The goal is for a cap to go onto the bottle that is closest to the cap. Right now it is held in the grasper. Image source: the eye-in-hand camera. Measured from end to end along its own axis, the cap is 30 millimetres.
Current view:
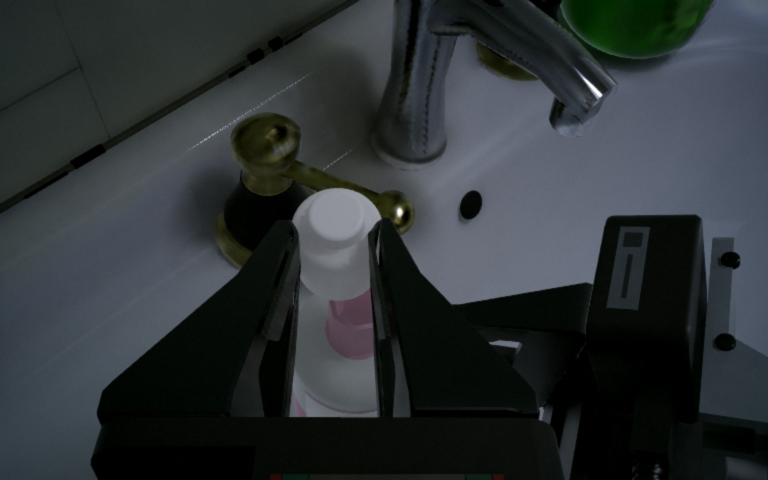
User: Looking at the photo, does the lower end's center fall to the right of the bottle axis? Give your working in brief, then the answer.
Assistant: Lower end at (339,261), bottle at (360,301)
Gap along the axis ≈ 10.7 mm
Pushed straight on, it lands at (338,279)
Its miss has a component of 23.0 px left
Scale that way ≈ 3.44 px/mm
Offset = 23.0 / 3.44 = 6.7 mm
=> no
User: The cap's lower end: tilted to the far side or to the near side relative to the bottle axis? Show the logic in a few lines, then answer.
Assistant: If it were straight, the cap would be seen about 30° from end-on
It's seen about 23° from end-on
Its back end leans 30 - 23 = 7° to the near side, so its lower end points to the far side
=> far side
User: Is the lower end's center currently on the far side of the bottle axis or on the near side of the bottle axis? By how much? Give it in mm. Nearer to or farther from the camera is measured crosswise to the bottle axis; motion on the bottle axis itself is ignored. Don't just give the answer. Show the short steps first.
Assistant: Lower end at (339,261), bottle at (360,301)
Gap along the axis ≈ 10.7 mm
Pushed straight on, it lands at (338,279)
Its miss has a component of 21.5 px to the far side
Scale that way ≈ 3.07 px/mm
Offset = 21.5 / 3.07 = 7.0 mm
=> far side, 7.0 mm
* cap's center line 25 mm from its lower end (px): (336,221)
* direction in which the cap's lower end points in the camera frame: [-0.04, 0.41, 0.91]
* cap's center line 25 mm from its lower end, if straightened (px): (340,211)
